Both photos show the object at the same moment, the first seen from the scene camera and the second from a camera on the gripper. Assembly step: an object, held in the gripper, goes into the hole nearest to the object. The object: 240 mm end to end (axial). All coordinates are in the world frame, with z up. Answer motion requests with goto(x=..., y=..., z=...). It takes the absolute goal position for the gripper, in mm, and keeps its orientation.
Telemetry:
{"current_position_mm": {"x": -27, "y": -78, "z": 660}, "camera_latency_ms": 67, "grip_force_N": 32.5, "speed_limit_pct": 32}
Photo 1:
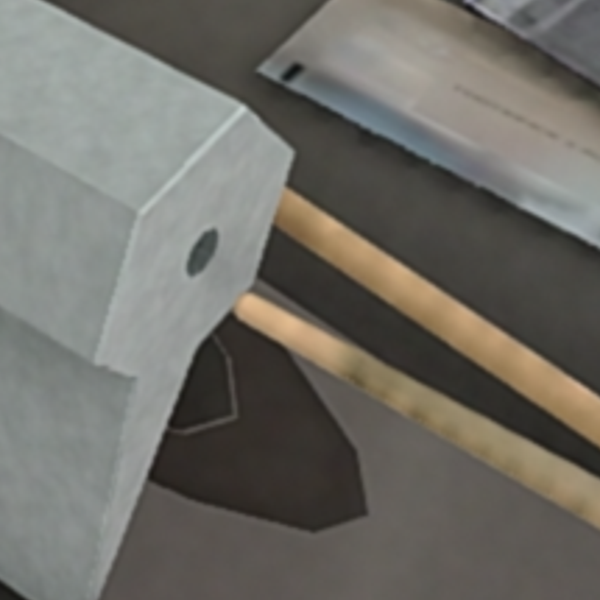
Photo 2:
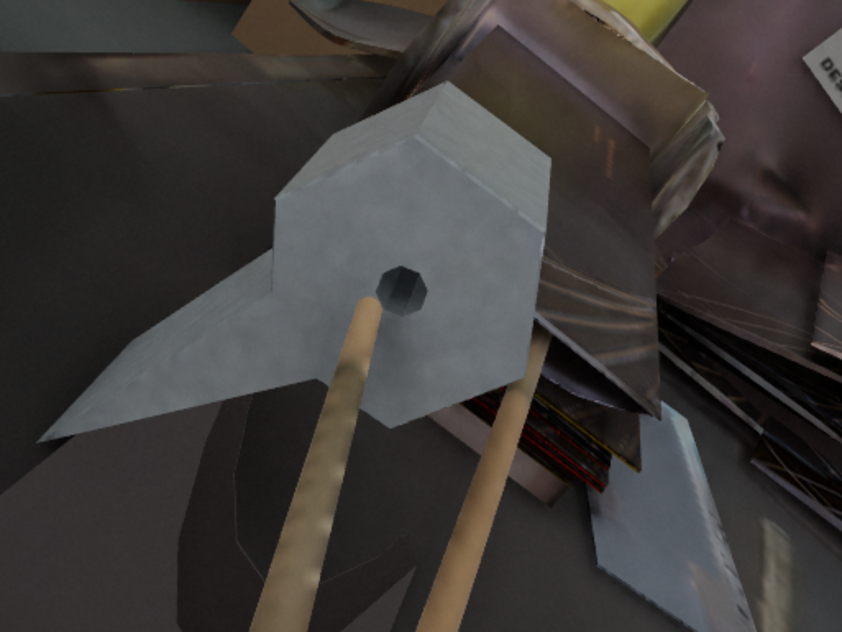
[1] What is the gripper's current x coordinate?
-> -27 mm

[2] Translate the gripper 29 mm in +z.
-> goto(x=-27, y=-78, z=689)
